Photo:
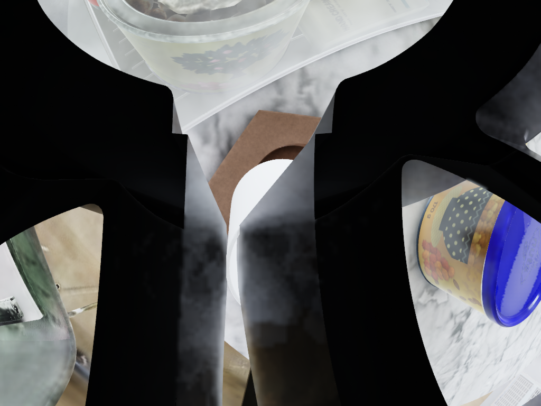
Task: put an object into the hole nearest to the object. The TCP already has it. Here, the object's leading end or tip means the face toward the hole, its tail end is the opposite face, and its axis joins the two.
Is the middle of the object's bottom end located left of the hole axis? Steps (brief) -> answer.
Leading end at (279, 205), hole at (299, 195)
Gap along the axis ≈ 6.2 mm
Pushed straight in, it lands at (277, 204)
Its miss has a component of 21.8 px left
Scale that way ≈ 2.07 px/mm
Offset = 21.8 / 2.07 = 10.5 mm
Answer: yes
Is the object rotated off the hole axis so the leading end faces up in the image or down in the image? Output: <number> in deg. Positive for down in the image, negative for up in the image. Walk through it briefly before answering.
Leading end at (279, 205)
10 mm back along its center line: (283, 215)
If it were straight, that would be at (283, 209)
The difference has a component of 6.1 px down in the image
At about 2.39 px/mm, that's 6.1 / 2.39 = 2.6 mm
Its tail end leans asin(2.6 / 10) = 15° that way, so its leading end points up in the image
Answer: -15
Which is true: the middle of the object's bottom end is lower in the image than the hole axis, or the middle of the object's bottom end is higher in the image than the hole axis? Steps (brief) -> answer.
Leading end at (279, 205), hole at (299, 195)
Gap along the axis ≈ 6.2 mm
Pushed straight in, it lands at (277, 204)
Its miss has a component of 8.4 px down in the image
Scale that way ≈ 2.1 px/mm
Offset = 8.4 / 2.1 = 4.0 mm
Answer: lower
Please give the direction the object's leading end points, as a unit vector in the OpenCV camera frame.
[-0.12, -0.37, 0.92]
